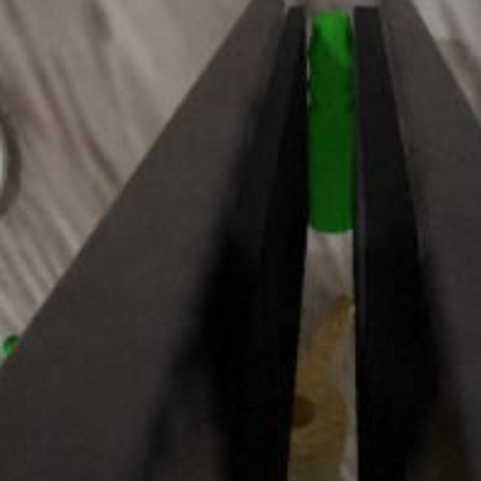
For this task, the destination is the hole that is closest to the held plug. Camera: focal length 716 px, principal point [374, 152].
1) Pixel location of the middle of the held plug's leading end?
[333, 221]
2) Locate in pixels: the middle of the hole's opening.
[290, 410]
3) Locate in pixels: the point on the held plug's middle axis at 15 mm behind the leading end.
[332, 116]
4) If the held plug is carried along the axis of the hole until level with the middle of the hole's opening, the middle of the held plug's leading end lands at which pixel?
[301, 411]
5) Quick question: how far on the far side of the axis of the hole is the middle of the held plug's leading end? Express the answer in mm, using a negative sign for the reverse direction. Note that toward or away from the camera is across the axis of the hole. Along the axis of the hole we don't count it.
0
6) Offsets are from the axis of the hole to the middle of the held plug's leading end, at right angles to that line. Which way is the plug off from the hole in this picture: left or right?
right
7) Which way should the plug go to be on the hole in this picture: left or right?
left
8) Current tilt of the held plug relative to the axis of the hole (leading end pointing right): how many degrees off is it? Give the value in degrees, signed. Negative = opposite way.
8.5
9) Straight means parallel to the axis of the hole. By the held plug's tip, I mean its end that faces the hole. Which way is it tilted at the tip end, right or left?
right
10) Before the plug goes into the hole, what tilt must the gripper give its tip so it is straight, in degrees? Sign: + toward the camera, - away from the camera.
+3.6°
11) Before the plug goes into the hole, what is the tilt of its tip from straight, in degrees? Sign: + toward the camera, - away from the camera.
-3.6°
